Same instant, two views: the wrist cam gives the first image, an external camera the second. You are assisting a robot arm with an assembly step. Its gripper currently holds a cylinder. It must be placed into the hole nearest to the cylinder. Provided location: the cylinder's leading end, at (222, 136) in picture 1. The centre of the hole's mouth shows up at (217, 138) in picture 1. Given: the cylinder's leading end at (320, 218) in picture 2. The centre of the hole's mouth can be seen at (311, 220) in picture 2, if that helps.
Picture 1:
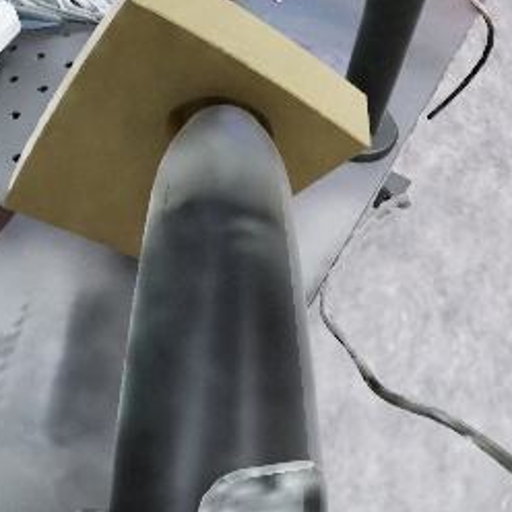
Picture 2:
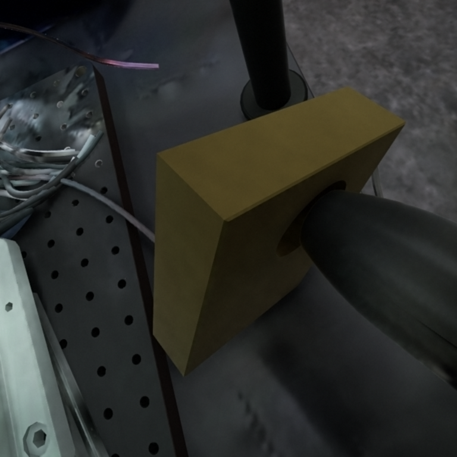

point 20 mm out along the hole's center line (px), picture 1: (211, 181)
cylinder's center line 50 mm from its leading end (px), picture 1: (221, 232)
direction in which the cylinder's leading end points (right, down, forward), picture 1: [-0.03, -0.83, 0.55]
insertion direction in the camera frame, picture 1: [0.06, -0.94, 0.33]
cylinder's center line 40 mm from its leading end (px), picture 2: (426, 283)
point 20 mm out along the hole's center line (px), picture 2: (352, 256)
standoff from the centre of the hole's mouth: 3.1 mm
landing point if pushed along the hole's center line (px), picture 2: (314, 213)
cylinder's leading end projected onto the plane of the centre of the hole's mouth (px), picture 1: (223, 129)
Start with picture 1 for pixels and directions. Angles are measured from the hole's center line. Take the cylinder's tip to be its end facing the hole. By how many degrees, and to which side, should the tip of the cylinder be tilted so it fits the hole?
3.3° to the right
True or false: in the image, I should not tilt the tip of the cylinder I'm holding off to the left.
True
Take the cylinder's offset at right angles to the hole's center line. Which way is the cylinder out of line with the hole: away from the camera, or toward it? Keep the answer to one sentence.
It is out of line toward the camera.
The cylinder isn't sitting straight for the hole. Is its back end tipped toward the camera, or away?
Toward
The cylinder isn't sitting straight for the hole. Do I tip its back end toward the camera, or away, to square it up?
Away
